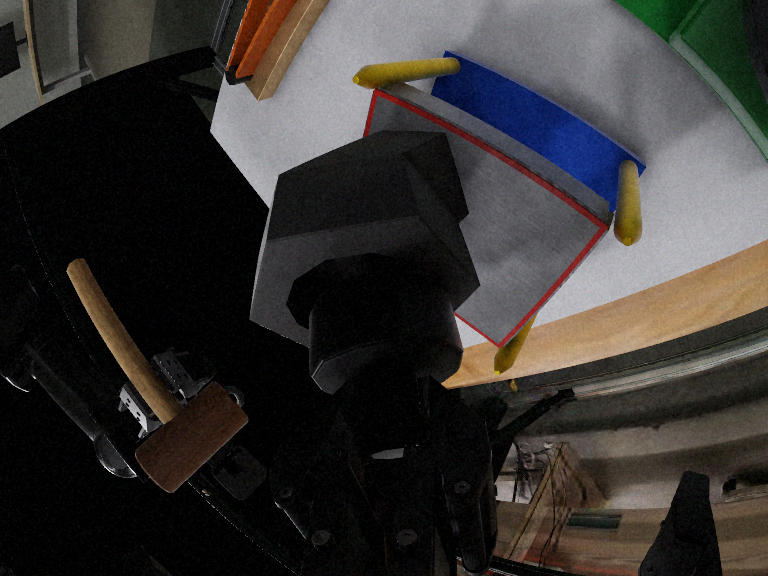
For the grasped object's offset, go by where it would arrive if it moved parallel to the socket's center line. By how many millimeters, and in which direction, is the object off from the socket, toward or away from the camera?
3.7 mm away from the camera

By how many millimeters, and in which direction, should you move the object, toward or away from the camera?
3.7 mm toward the camera

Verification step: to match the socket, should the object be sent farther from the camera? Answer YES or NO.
NO

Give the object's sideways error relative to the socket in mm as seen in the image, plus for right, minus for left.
+7.3 mm

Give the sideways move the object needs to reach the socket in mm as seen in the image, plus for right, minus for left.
-7.3 mm

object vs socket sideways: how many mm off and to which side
7.3 mm, right
